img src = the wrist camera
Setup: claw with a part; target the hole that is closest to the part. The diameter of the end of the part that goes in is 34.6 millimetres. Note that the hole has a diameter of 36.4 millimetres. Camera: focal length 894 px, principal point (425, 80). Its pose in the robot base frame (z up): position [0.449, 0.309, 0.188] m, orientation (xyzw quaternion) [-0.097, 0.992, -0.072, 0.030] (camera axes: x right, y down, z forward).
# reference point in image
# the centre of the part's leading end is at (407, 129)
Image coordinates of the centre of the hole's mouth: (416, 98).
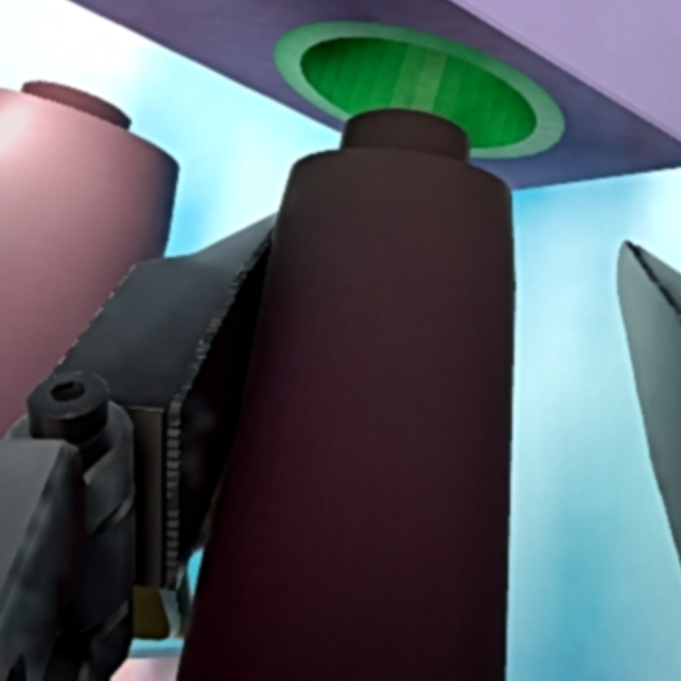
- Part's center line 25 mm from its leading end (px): (388, 299)
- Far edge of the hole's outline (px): (405, 136)
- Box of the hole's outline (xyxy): [300, 37, 536, 148]
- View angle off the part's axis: 69 degrees
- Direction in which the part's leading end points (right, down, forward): [0.10, -0.91, 0.41]
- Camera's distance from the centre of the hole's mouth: 13.4 cm
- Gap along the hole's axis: 5 mm
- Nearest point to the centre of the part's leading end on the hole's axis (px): (408, 129)
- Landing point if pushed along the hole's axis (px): (416, 98)

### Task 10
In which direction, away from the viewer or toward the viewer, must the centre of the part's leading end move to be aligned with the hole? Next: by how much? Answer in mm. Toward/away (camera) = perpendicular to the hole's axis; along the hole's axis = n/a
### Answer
0 mm

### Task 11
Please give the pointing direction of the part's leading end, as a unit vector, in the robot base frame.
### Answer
[0.11, -0.96, -0.27]

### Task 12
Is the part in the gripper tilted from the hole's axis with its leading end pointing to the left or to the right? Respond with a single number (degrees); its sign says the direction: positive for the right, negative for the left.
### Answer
-9

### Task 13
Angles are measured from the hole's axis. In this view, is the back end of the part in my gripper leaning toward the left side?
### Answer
No

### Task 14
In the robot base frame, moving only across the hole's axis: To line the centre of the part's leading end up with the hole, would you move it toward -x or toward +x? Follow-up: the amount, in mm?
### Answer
0 mm

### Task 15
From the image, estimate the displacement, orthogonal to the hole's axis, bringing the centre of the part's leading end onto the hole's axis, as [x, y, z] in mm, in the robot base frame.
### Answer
[-0.1, 0.0, 0.1]

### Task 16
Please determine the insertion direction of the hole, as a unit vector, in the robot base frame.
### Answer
[-0.05, -0.96, -0.27]

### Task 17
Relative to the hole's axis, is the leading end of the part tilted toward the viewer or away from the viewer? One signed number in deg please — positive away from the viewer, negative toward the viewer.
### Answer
+1
